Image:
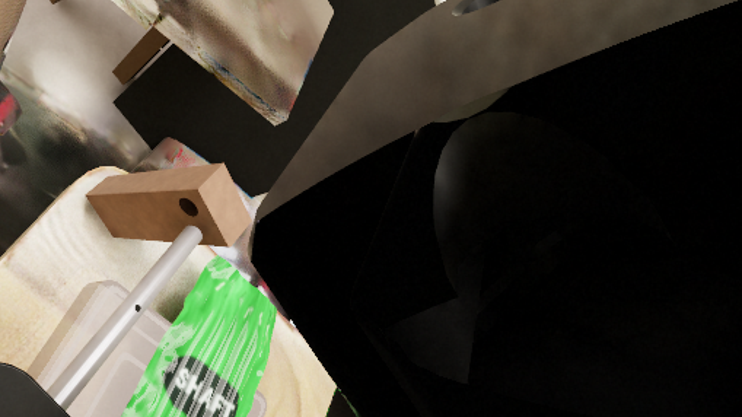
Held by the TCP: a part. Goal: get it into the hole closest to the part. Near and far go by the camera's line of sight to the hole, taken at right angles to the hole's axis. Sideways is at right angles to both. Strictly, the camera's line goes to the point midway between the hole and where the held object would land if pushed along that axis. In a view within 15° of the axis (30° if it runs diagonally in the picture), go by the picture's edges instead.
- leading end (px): (195, 231)
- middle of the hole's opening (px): (188, 207)
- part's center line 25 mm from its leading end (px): (158, 276)
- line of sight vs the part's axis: 54 degrees
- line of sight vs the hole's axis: 57 degrees
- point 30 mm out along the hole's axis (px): (138, 259)
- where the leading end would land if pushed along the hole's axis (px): (201, 224)

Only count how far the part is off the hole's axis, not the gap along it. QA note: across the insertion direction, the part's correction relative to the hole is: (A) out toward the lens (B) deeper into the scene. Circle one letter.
A

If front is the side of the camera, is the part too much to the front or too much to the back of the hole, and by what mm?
Too much to the back, 2.5 mm.

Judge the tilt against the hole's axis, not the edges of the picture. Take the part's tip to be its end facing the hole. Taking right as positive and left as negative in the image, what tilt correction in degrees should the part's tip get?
2°

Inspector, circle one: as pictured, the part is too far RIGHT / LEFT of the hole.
Right

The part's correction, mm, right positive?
-8.3 mm

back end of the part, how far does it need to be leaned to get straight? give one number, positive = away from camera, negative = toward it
+5°
